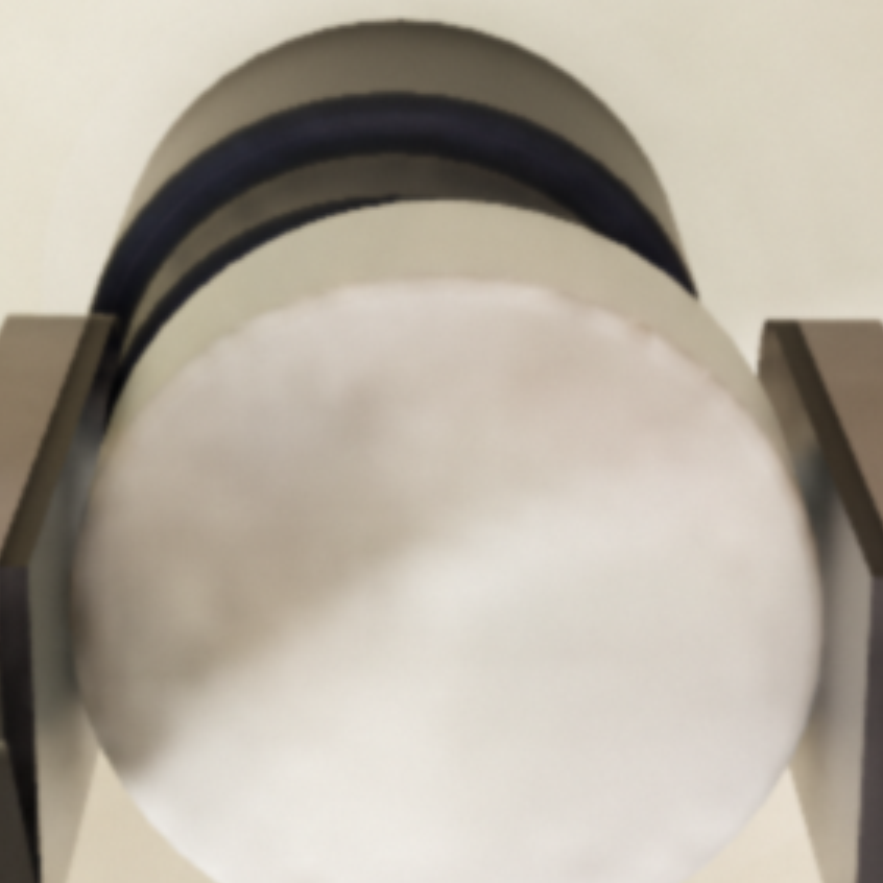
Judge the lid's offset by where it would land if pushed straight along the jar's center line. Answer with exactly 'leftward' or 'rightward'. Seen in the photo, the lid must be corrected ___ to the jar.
leftward

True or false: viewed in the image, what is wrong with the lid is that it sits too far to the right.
True

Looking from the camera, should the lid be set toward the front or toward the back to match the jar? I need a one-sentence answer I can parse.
It should be set toward the front.

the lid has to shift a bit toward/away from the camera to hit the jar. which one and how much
toward, 1.4 mm
